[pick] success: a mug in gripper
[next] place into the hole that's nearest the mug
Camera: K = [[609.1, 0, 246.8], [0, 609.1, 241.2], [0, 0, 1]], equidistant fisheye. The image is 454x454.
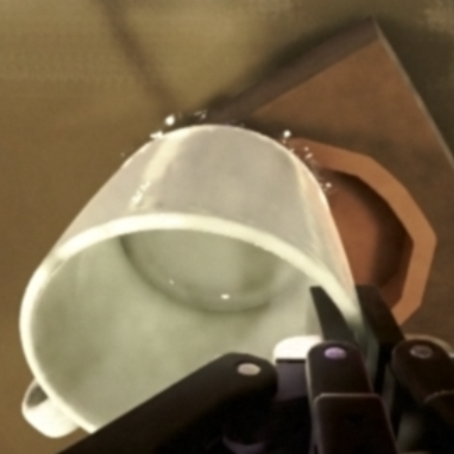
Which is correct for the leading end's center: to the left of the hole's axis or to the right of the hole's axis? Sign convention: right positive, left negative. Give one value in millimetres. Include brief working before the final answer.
Leading end at [220, 219], hole at [300, 265]
Gap along the axis ≈ 6.0 mm
Pushed straight in, it lands at [223, 211]
Its miss has a component of 86.7 px left
Scale that way ≈ 2.82 px/mm
Offset = 86.7 / 2.82 = 30.7 mm
So: -30.7
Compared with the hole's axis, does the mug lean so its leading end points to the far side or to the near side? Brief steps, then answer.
Leading end at [220, 219]
50 mm back along its center line: [201, 316]
If it were straight, that would be at [188, 310]
The difference has a component of 4.0 px to the far side
At about 2.79 px/mm, that's 4.0 / 2.79 = 1.4 mm
Its rear end leans asin(1.4 / 50) = 2° that way, so its leading end points to the near side
So: Near side
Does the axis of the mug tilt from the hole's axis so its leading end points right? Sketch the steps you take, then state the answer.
Leading end at [220, 219]
50 mm back along its center line: [201, 316]
If it were straight, that would be at [188, 310]
The difference has a component of 13.4 px right
At about 3.65 px/mm, that's 13.4 / 3.65 = 3.7 mm
Its rear end leans asin(3.7 / 50) = 4° that way, so its leading end points left
So: No
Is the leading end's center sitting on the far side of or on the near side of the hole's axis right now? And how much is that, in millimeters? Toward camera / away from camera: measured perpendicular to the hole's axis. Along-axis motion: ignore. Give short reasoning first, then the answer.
Leading end at [220, 219], hole at [300, 265]
Gap along the axis ≈ 6.0 mm
Pushed straight in, it lands at [223, 211]
Its miss has a component of 36.3 px to the near side
Scale that way ≈ 2.39 px/mm
Offset = 36.3 / 2.39 = 15.2 mm
So: 15.2 mm to the near side
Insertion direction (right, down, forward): [0.14, -0.52, 0.84]
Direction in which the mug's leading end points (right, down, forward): [0.07, -0.56, 0.83]
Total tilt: 5 degrees
